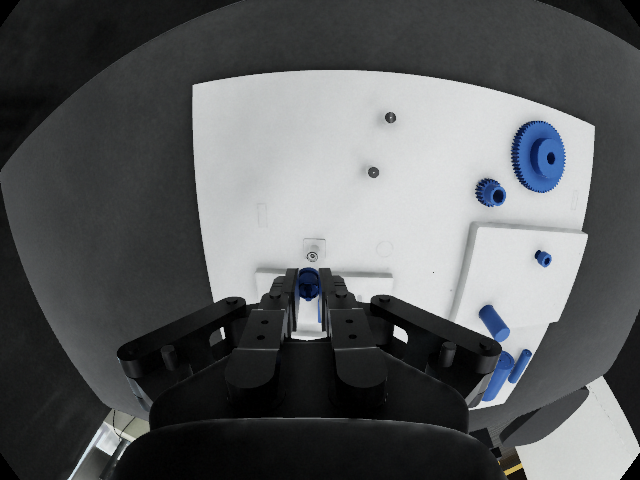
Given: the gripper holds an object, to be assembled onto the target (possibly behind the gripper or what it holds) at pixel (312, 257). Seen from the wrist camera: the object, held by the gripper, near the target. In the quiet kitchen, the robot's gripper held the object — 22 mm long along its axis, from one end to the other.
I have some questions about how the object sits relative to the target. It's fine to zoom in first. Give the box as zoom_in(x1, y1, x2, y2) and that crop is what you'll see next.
zoom_in(270, 220, 370, 320)
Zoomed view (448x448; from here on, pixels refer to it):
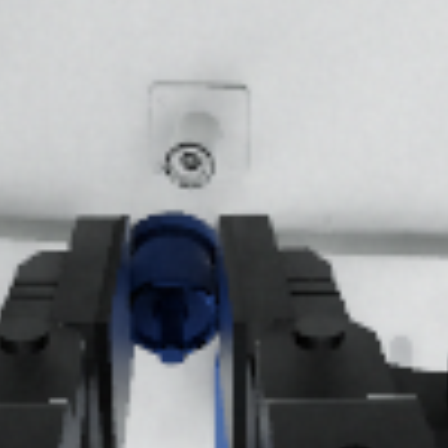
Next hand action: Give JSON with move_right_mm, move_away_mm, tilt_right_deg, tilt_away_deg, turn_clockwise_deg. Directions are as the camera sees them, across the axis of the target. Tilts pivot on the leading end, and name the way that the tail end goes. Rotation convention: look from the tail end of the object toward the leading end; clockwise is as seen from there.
{"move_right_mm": -0.8, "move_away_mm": 3.2, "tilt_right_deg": -8, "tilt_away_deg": -6, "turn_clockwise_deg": 0}
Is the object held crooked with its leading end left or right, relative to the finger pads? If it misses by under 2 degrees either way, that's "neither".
neither
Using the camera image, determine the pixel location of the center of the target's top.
[189, 166]
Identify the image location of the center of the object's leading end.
[171, 252]
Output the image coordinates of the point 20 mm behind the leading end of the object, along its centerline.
[170, 345]
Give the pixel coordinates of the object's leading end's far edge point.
[160, 291]
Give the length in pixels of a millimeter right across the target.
6.0
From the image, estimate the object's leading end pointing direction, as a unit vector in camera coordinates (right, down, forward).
[-0.03, -0.47, 0.88]
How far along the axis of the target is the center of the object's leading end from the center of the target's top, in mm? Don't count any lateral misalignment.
36 mm
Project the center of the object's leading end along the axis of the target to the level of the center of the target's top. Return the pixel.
[198, 151]
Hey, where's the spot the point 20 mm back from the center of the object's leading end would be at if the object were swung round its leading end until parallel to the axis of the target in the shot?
[151, 326]
